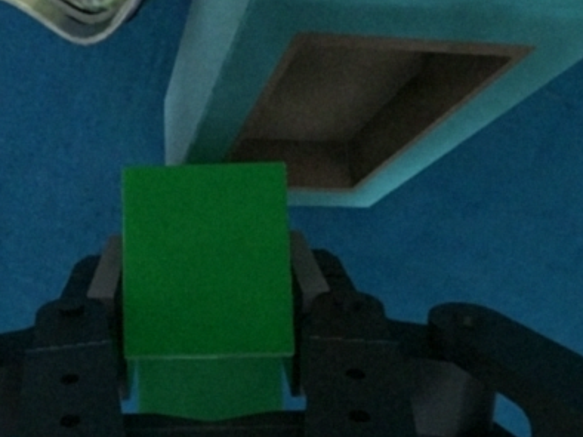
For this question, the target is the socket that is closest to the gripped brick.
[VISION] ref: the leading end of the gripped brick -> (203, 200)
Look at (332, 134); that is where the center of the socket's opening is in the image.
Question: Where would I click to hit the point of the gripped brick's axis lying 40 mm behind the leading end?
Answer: (208, 375)

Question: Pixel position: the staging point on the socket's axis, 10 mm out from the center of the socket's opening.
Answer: (336, 182)

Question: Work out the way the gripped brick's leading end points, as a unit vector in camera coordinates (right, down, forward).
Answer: [-0.02, -0.99, 0.16]

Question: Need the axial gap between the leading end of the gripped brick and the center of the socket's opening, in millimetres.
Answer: 5 mm

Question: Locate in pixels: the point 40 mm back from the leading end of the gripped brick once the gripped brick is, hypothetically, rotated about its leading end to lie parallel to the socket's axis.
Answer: (208, 375)

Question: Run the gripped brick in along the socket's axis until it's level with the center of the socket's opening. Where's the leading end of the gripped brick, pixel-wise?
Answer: (203, 177)

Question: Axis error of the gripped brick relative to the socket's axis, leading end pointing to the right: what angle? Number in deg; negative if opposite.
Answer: 0

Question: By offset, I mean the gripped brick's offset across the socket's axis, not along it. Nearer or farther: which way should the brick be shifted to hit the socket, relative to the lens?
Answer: Nearer

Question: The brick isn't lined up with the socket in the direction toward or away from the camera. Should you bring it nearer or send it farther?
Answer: Nearer

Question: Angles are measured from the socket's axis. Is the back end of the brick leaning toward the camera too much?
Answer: No

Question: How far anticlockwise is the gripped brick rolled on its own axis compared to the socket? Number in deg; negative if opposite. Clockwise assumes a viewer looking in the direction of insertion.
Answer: 10

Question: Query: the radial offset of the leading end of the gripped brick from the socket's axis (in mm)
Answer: 35 mm

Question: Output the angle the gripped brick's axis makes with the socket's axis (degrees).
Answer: 5°
